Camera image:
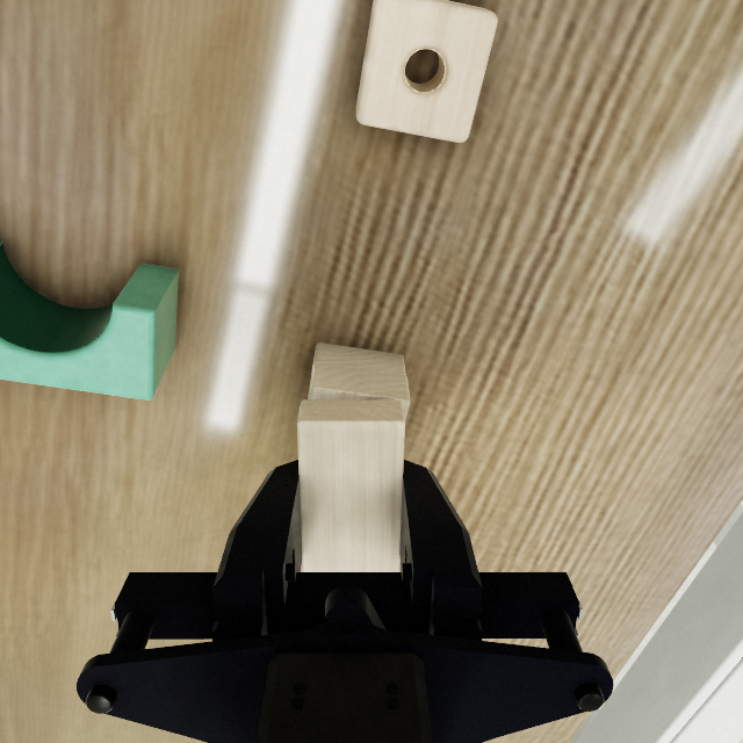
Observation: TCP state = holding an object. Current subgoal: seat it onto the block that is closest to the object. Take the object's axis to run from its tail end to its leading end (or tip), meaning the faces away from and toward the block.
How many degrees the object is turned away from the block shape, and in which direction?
9° counterclockwise

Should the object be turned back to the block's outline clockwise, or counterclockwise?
clockwise

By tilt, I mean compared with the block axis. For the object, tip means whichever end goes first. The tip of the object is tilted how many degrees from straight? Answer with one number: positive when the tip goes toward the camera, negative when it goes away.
-10°

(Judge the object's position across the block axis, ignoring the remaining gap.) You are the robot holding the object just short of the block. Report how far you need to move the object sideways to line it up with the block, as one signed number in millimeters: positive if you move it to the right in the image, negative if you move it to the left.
-1.7 mm
